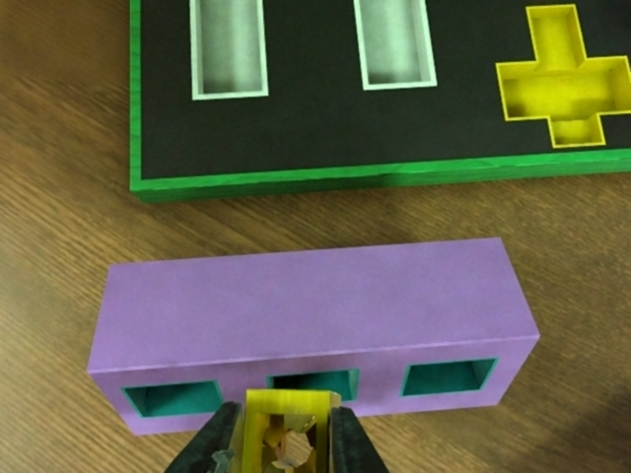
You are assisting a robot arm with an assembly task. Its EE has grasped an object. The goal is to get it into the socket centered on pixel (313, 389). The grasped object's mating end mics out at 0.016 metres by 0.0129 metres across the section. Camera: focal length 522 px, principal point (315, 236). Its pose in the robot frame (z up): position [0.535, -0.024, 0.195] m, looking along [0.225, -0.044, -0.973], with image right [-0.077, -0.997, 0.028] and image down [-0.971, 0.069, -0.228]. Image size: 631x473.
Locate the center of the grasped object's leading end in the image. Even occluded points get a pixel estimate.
(295, 391)
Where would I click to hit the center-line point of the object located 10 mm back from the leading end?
(293, 446)
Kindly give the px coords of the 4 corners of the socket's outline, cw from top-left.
(269, 376), (356, 369), (353, 400), (274, 406)
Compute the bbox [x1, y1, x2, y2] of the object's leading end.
[245, 389, 341, 394]
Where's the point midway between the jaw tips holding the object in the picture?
(287, 431)
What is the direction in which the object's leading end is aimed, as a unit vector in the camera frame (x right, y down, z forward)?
[0.03, -0.94, 0.34]
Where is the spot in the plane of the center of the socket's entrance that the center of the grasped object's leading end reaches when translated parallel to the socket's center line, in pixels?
(293, 353)
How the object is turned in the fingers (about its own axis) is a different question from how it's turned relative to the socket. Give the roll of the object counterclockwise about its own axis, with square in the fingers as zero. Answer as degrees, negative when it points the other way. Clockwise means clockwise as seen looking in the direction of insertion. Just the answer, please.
12.3
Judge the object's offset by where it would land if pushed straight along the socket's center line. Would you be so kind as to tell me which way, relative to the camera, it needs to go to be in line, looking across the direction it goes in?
Away from the camera
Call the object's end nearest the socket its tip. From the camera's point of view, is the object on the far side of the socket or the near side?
The near side
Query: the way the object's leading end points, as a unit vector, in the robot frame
[0.99, -0.11, -0.12]
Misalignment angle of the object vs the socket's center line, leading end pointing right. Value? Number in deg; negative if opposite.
6.1
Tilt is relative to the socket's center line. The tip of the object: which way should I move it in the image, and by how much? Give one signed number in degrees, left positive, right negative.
6.1°
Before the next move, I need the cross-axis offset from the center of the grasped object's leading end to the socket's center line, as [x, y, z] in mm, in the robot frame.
[-8.2, -3.9, -15.9]
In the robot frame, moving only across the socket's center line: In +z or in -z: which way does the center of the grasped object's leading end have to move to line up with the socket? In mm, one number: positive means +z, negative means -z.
-15.9
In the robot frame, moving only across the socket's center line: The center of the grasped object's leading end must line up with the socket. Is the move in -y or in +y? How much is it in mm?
-y, 3.9 mm
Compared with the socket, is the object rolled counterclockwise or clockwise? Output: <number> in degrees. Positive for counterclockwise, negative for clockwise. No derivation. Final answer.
12.3
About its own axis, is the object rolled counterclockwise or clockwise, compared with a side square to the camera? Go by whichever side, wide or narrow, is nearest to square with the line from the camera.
Counterclockwise
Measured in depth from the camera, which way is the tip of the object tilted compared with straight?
Toward the camera
